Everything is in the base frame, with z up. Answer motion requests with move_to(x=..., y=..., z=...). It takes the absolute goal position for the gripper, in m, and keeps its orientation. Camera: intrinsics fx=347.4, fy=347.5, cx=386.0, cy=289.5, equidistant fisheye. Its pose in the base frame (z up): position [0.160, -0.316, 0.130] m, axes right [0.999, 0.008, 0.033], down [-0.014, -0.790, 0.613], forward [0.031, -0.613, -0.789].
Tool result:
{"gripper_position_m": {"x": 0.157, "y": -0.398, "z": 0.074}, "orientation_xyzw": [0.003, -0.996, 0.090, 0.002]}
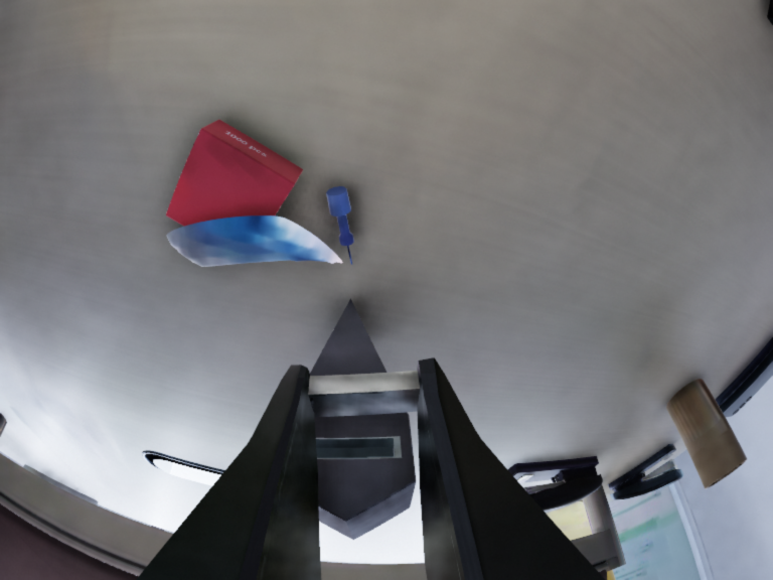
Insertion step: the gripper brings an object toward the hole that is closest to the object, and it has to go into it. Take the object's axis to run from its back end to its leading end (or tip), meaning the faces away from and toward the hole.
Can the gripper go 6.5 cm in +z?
move_to(x=0.157, y=-0.398, z=0.139)
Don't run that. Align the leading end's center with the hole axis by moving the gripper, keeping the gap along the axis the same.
move_to(x=0.149, y=-0.398, z=0.077)
